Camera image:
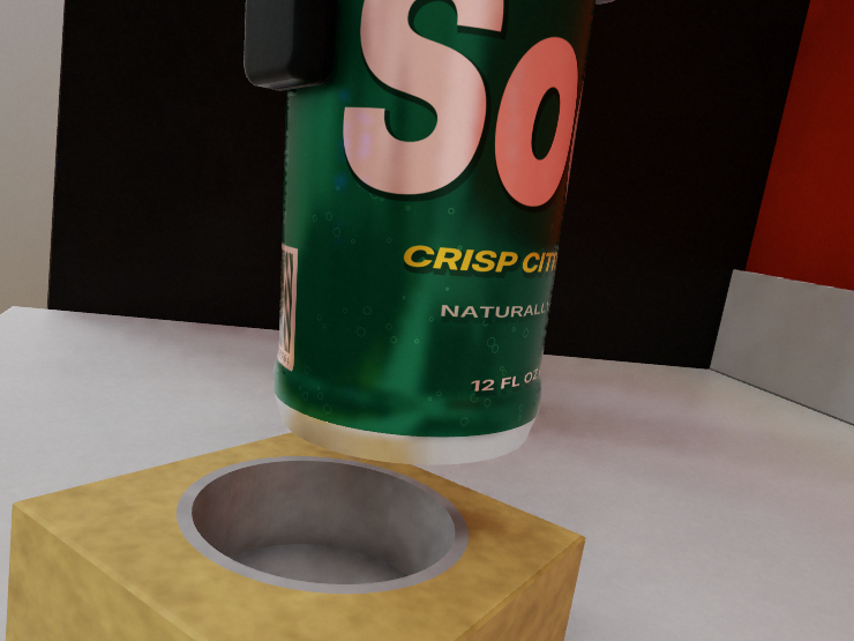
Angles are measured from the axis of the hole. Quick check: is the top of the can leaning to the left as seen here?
Yes.

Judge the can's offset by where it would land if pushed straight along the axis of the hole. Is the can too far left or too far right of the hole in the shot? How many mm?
Right, 13.3 mm

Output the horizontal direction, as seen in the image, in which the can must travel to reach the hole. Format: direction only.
left

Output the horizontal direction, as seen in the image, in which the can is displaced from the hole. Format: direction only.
right
